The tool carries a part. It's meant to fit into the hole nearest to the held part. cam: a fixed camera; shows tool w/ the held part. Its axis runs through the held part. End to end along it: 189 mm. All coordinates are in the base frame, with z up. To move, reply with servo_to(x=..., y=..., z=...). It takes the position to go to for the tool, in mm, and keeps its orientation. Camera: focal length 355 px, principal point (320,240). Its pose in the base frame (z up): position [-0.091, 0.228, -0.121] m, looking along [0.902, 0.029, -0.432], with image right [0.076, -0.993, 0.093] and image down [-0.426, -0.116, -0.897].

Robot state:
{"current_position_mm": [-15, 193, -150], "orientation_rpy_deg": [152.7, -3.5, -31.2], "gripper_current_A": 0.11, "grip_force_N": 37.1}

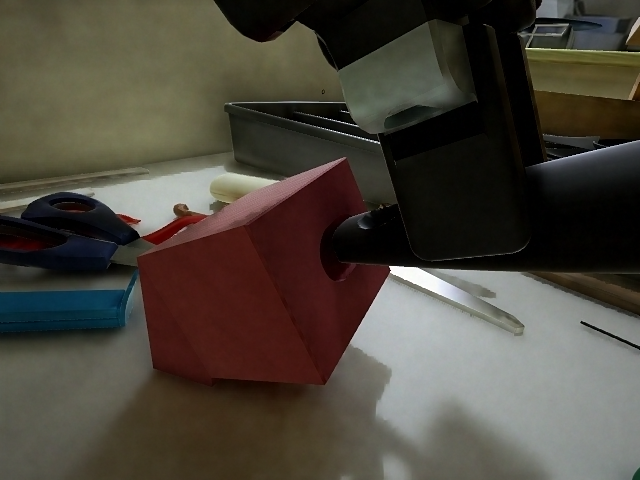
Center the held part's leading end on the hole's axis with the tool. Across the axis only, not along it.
servo_to(x=-17, y=193, z=-151)
